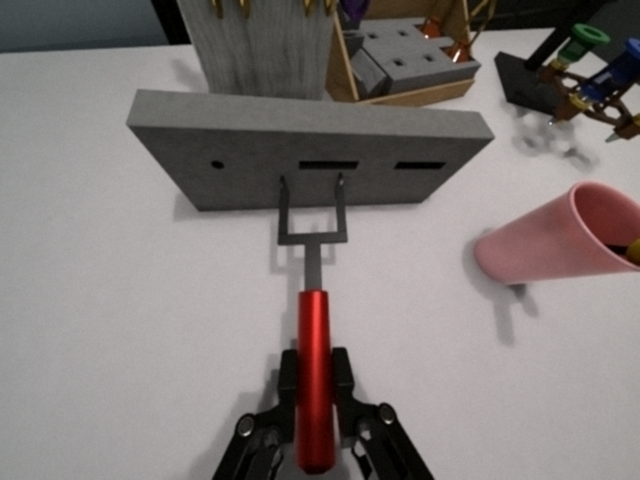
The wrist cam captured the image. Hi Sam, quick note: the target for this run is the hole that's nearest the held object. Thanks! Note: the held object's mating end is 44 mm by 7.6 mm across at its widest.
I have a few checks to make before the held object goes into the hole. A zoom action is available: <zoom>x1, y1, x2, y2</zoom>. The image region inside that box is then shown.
<zoom>110, 140, 450, 480</zoom>
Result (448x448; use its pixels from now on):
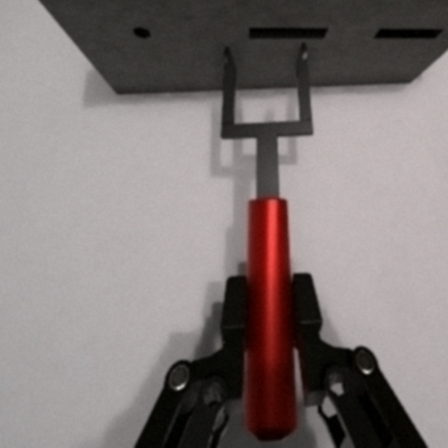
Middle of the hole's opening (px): [288, 33]
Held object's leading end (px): [265, 45]
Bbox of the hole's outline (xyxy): [248, 27, 328, 38]
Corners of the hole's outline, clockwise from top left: [249, 27], [328, 28], [324, 38], [248, 38]
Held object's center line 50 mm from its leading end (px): [266, 131]
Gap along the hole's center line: 7 mm
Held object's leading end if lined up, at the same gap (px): [290, 43]
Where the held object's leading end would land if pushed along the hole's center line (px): [263, 35]
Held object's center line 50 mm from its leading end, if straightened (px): [277, 129]
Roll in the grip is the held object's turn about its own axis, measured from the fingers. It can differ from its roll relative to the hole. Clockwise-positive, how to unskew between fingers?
+8°
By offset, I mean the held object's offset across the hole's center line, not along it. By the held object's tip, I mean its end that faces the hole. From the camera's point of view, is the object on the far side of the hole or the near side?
The near side
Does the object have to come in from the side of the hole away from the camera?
No
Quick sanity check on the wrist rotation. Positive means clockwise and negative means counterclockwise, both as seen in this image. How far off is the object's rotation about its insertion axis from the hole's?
-11°
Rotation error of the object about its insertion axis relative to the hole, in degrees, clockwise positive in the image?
-11
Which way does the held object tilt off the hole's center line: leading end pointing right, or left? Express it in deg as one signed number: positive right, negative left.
6
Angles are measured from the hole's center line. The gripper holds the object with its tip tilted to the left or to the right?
The tip is tilted to the right.
